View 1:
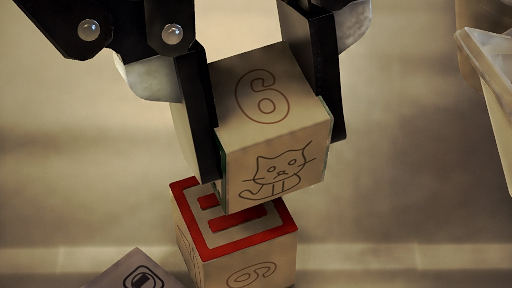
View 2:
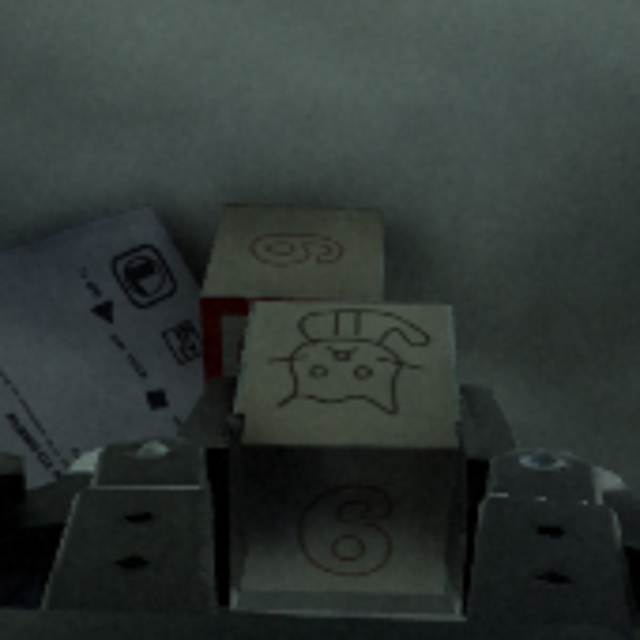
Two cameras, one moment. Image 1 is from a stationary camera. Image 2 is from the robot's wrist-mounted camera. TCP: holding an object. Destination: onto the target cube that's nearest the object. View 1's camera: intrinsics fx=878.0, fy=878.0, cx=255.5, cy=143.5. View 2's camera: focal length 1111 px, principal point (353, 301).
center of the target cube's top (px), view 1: (232, 205)
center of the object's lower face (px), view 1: (254, 158)
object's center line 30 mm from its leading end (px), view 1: (258, 93)
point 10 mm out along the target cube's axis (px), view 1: (231, 184)
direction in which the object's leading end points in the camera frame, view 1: [-0.03, 0.58, 0.81]
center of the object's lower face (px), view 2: (350, 376)
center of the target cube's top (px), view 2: (291, 375)
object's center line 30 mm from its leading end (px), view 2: (345, 525)
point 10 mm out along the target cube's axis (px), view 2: (286, 413)
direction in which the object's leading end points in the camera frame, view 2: [0.02, -0.61, 0.79]
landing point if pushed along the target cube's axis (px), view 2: (352, 343)
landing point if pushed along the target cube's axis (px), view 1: (255, 177)

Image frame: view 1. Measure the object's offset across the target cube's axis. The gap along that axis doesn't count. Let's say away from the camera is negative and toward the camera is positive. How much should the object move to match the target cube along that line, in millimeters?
+10 mm

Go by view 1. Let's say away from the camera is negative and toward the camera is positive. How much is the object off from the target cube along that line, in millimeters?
-10 mm

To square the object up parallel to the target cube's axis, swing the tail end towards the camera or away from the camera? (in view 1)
away
